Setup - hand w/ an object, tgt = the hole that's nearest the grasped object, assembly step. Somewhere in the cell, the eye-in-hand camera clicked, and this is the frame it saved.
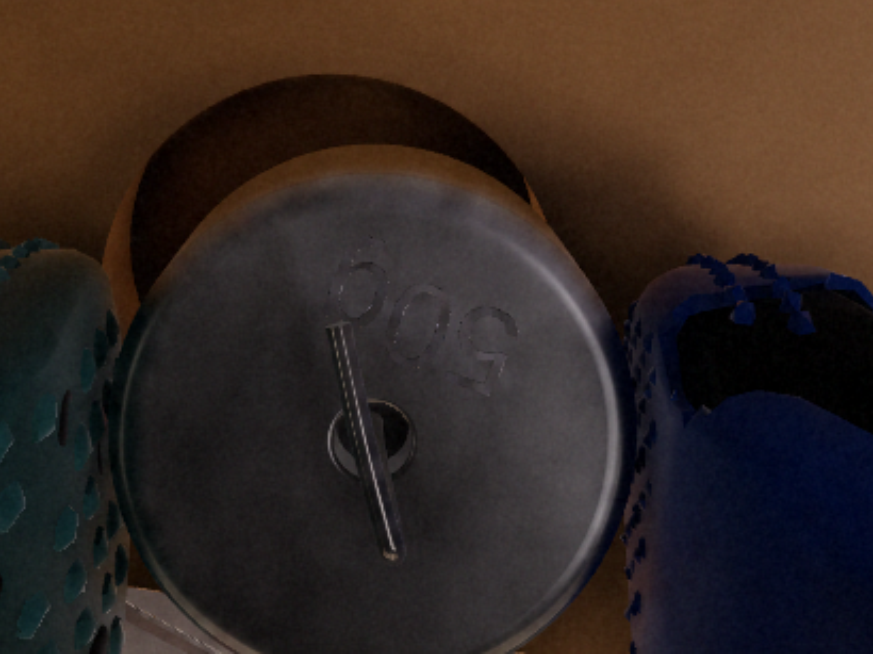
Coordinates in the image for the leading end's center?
(373, 365)
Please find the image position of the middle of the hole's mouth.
(330, 301)
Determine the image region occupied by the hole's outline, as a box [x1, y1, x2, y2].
[100, 74, 559, 517]
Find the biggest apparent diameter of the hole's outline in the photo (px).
459 px
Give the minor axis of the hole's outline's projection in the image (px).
441 px
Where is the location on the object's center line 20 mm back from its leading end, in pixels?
(371, 475)
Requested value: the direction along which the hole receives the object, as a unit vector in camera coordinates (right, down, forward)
[-0.02, -0.18, 0.98]
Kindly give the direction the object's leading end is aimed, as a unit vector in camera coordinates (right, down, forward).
[0.00, -0.10, 1.00]
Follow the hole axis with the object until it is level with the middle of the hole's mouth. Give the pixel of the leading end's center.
(373, 352)
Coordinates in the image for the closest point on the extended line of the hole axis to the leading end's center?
(329, 313)
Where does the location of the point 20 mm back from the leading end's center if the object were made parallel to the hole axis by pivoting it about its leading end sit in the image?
(379, 514)
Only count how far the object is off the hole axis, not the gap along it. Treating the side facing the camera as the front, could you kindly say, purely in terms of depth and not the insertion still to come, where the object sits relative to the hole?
Behind it
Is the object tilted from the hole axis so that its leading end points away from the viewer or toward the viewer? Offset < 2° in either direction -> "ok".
away
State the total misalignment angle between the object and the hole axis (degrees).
5°
